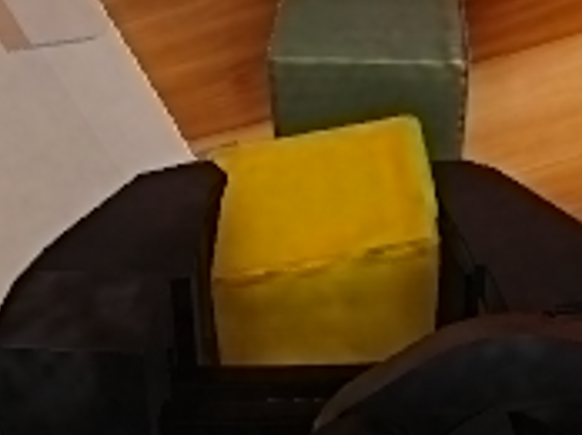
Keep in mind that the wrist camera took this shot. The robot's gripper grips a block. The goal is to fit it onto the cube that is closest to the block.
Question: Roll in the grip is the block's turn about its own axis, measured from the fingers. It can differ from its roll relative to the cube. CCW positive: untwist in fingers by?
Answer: -9°
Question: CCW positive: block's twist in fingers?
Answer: +9°
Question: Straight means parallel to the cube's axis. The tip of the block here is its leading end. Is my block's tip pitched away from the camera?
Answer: Yes.
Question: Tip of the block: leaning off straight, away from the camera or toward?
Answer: Away
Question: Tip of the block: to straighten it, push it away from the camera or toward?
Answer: Toward
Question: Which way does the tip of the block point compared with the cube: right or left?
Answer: Left
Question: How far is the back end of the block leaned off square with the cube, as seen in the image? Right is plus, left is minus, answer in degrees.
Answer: 5°
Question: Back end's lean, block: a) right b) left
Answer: a
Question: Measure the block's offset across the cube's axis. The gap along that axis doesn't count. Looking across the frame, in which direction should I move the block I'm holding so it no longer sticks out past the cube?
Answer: To the right.
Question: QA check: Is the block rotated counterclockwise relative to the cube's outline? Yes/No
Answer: Yes
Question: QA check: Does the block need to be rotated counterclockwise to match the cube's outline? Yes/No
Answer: No
